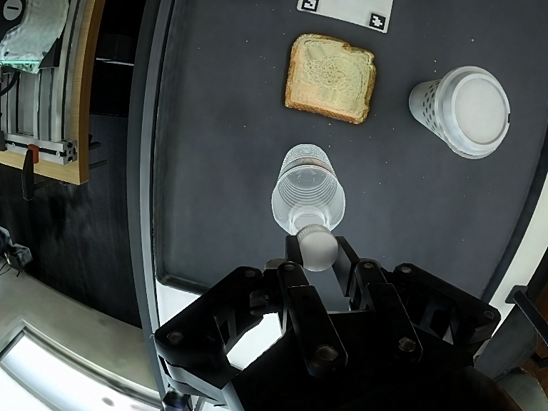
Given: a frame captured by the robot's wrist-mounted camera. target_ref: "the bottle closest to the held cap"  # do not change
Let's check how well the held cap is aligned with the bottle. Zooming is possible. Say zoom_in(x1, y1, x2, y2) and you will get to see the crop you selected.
zoom_in(260, 180, 360, 280)
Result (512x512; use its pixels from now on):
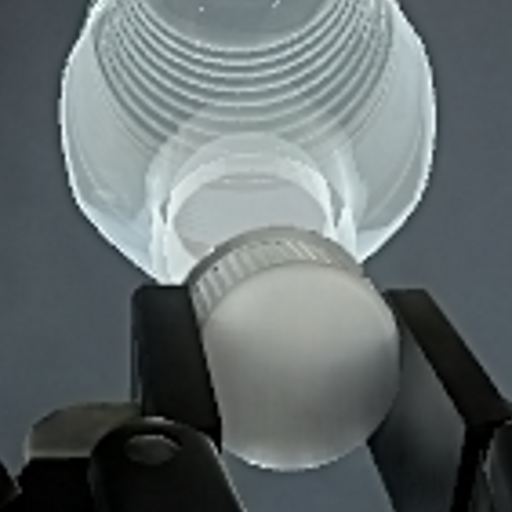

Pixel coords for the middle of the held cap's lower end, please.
[273, 331]

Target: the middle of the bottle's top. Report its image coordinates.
[250, 251]

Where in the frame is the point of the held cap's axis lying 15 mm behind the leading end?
[296, 367]

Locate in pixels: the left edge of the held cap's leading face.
[166, 338]

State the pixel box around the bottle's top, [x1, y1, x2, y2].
[163, 170, 336, 327]

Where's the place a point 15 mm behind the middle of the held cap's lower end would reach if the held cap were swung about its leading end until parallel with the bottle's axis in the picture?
[275, 394]

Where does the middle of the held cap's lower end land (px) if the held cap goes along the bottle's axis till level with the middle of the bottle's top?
[273, 307]

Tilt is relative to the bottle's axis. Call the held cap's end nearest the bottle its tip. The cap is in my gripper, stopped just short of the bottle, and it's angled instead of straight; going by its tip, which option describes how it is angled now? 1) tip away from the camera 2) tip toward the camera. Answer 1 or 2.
1

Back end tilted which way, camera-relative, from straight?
Toward the camera.

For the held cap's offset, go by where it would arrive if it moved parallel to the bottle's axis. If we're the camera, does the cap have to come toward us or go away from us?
toward us

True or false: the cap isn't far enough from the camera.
False

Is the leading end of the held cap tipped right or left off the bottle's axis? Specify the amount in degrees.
Left, 10°

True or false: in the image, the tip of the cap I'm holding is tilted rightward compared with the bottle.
False
